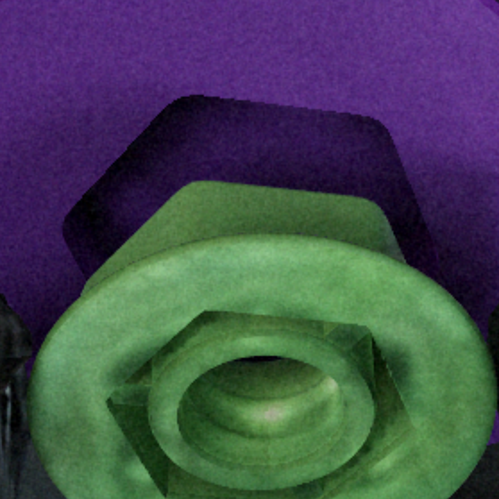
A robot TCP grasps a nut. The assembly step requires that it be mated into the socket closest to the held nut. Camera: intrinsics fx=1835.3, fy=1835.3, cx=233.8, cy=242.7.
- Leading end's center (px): (257, 301)
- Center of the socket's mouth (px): (252, 247)
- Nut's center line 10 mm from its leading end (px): (261, 393)
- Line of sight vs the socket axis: 36.3°
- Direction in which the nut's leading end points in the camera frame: [-0.02, -0.66, 0.75]
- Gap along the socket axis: 3.1 mm
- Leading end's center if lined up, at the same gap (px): (253, 271)
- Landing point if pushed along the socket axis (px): (256, 277)

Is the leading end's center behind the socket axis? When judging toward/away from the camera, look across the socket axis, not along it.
Yes

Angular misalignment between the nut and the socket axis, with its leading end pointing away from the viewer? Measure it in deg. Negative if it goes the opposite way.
-5.2

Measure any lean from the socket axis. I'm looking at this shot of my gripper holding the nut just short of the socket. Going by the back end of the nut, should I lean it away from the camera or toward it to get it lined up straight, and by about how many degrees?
Toward the camera, 5.2°
